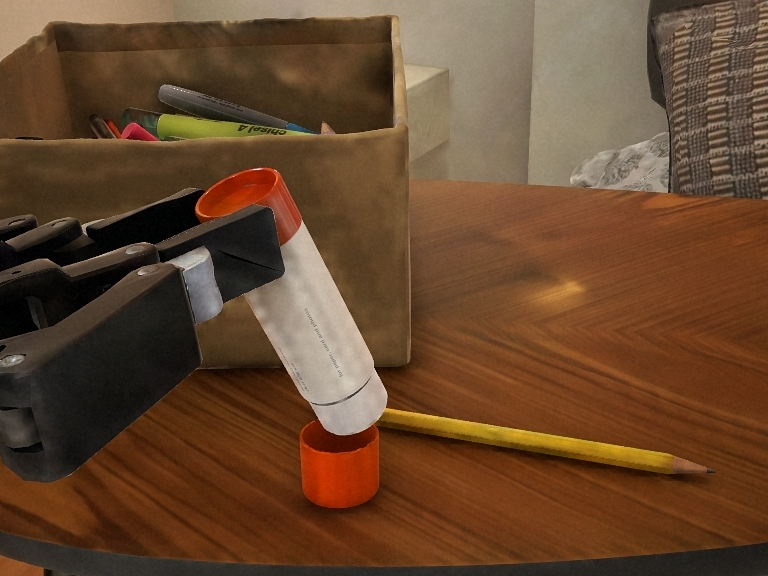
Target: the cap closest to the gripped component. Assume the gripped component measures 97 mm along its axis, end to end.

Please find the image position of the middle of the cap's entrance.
[339, 434]

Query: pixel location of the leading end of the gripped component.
[357, 413]

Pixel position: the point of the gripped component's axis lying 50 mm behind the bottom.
[297, 305]

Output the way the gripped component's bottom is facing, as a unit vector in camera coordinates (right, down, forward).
[0.37, 0.75, 0.54]

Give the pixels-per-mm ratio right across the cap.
2.9

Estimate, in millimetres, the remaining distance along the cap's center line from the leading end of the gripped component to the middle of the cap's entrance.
8.9 mm

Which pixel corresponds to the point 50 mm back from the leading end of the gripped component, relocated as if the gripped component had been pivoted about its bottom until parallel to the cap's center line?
[352, 280]

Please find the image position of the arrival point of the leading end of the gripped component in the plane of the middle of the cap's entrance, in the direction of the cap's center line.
[358, 435]

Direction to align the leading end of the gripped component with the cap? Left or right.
left

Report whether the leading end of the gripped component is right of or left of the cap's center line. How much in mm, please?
right, 6.6 mm

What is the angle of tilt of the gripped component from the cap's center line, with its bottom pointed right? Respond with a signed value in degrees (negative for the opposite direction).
+21

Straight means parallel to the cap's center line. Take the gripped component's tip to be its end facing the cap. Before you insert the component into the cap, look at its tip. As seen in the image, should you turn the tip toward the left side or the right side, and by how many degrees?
The left side, 21 degrees

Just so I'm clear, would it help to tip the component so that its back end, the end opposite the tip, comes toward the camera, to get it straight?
No

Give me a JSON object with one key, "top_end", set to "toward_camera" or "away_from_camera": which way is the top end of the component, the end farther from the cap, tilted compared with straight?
{"top_end": "toward_camera"}

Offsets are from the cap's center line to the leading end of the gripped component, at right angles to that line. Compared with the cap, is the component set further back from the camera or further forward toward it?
Further forward

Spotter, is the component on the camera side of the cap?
Yes
